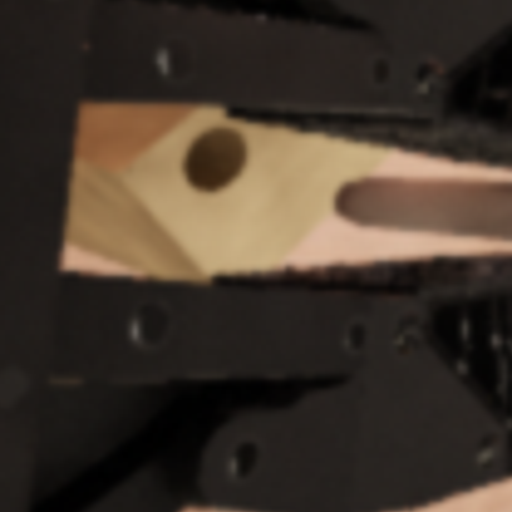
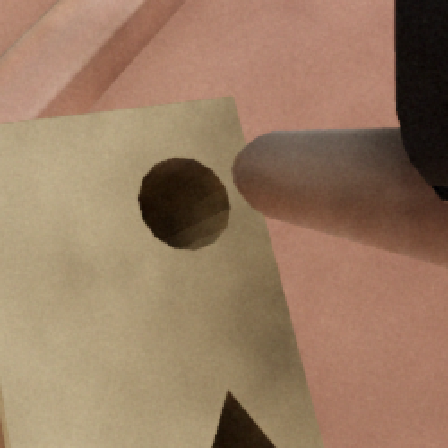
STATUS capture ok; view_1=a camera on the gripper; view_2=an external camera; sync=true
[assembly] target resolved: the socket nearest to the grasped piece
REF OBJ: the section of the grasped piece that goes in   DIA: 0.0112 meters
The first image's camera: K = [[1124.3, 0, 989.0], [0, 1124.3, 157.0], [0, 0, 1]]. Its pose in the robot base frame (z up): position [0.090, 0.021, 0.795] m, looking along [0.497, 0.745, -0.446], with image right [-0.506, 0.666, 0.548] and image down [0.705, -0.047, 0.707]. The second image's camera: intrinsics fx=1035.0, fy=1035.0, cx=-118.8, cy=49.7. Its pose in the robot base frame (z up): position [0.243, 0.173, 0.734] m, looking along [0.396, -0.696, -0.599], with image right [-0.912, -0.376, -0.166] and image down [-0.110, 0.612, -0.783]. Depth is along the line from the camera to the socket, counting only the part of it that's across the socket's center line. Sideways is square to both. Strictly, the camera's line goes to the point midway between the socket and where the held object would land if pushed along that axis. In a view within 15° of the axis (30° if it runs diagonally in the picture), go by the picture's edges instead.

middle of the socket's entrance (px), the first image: [216, 159]
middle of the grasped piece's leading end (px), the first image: [345, 200]
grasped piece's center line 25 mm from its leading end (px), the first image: [485, 209]
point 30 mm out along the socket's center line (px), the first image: [351, 206]
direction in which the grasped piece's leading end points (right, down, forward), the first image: [-1.00, -0.05, 0.07]
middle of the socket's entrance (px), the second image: [184, 203]
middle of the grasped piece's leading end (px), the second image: [260, 172]
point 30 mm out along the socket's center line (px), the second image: [288, 147]
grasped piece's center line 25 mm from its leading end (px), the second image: [412, 191]
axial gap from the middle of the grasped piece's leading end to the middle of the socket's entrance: 2.64 cm
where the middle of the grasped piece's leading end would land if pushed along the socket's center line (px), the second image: [173, 217]
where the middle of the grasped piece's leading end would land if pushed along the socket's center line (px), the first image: [228, 160]
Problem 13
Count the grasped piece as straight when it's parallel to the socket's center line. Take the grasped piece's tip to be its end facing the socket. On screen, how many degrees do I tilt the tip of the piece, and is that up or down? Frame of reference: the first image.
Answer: 14.7°, up
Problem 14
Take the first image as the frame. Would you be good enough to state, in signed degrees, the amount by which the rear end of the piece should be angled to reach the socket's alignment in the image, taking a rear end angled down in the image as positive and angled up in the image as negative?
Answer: +14.7°
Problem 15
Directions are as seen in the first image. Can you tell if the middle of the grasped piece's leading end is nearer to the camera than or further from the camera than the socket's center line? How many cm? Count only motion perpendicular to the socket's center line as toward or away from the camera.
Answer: further, 0.24 cm
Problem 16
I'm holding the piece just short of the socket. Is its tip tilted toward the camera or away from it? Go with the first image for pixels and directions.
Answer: Toward the camera.
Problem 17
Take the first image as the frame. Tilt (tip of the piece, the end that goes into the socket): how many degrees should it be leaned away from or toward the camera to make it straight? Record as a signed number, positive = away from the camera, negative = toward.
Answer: 6.9°
